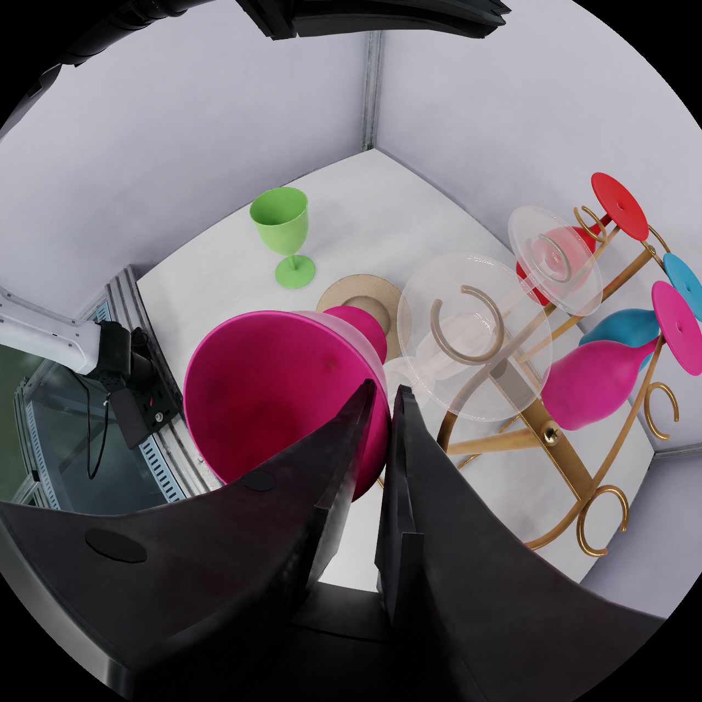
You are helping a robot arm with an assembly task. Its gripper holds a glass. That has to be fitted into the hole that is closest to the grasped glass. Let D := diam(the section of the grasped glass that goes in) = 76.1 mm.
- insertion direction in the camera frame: [0.14, -0.25, 0.96]
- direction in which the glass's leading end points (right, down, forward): [0.14, -0.18, 0.97]
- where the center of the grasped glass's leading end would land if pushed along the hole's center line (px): (360, 323)
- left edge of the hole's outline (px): (334, 323)
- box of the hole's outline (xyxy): [334, 295, 390, 350]
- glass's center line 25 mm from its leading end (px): (340, 353)
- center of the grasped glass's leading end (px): (344, 347)
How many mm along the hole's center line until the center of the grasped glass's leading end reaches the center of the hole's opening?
Can't tell exactly from nearly end-on: probably 110 to 151 mm. A side view would settle it.
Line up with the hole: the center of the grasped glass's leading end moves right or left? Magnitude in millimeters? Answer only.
1.9 mm right
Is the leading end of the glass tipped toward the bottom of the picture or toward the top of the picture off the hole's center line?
down
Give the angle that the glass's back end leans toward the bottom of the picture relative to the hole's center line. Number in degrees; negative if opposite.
-4
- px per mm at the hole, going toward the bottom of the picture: 0.7
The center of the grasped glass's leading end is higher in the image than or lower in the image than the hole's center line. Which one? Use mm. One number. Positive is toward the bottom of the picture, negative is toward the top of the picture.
-0.7
